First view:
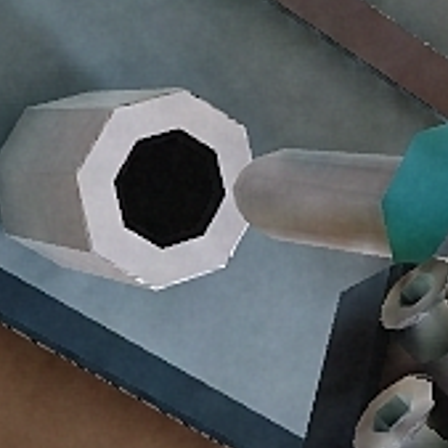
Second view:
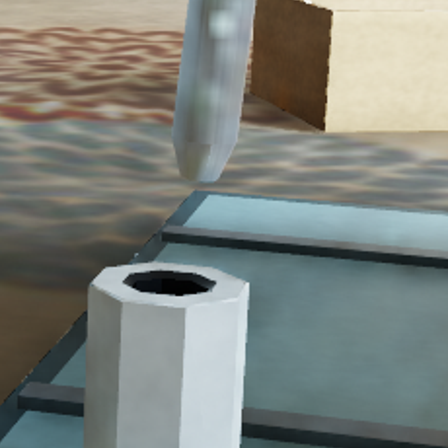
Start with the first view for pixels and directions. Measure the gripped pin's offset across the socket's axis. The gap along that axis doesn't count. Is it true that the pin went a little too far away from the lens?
Yes
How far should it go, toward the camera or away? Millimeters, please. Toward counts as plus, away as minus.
+3.8 mm
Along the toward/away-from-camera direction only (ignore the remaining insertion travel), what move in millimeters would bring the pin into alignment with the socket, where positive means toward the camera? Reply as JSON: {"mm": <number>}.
{"mm": 3.8}
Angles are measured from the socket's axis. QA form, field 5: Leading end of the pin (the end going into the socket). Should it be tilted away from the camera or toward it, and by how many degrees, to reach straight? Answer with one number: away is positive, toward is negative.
4°
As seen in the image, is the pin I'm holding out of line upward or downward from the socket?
upward
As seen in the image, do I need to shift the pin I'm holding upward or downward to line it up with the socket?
downward
